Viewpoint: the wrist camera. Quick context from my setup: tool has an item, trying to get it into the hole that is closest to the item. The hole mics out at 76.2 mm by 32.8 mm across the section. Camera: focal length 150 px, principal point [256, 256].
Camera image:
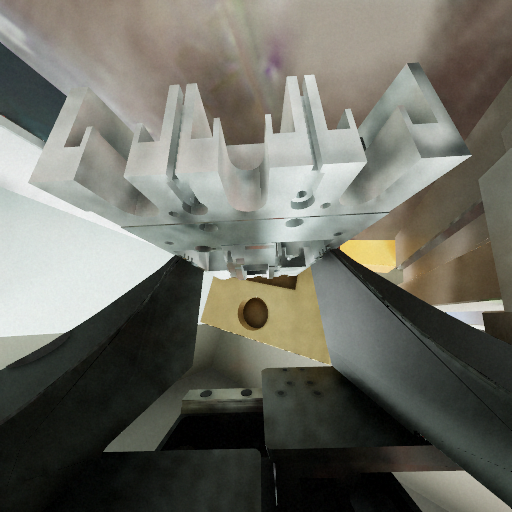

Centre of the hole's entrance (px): [262, 268]
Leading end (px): [257, 262]
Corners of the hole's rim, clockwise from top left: [235, 250], [300, 258], [295, 290], [227, 276]
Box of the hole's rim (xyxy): [227, 250, 300, 290]
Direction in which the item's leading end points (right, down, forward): [0.03, 0.28, 0.96]
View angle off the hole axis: 18.9°

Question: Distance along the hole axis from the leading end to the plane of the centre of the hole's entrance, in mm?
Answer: Hard to tell at this size: probably 3 to 20 mm. A closer look would help.
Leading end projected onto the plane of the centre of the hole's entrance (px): [260, 265]

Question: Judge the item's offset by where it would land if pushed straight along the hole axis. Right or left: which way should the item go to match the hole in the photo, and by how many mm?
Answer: Right, 2.1 mm

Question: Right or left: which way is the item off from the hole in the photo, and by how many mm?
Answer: Left, 2.1 mm

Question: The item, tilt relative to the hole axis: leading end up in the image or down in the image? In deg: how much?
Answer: 2.6° up

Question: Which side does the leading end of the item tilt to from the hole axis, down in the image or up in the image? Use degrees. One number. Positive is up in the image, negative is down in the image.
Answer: 2.6

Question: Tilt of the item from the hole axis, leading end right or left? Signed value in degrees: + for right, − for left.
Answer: -13.4

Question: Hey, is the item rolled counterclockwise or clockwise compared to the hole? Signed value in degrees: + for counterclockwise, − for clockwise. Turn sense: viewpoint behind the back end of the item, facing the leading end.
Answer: 15.2

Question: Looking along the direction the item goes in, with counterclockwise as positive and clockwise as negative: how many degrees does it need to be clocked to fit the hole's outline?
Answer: -15.2°
